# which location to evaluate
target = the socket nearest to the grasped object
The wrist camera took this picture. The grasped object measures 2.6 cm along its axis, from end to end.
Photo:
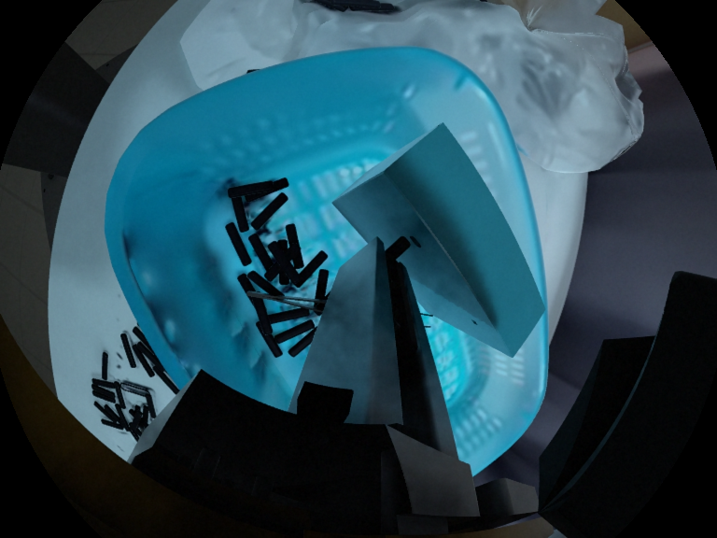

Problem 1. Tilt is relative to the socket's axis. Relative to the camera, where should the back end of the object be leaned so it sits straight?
Toward the camera

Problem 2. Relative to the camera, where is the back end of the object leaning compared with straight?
Away from the camera

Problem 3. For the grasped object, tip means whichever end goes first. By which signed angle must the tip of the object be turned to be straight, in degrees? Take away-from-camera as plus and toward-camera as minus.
+15°

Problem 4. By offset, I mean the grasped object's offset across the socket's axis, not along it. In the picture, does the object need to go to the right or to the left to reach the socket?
It needs to go to the right.

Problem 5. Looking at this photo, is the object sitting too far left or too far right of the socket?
It's sitting too far left.
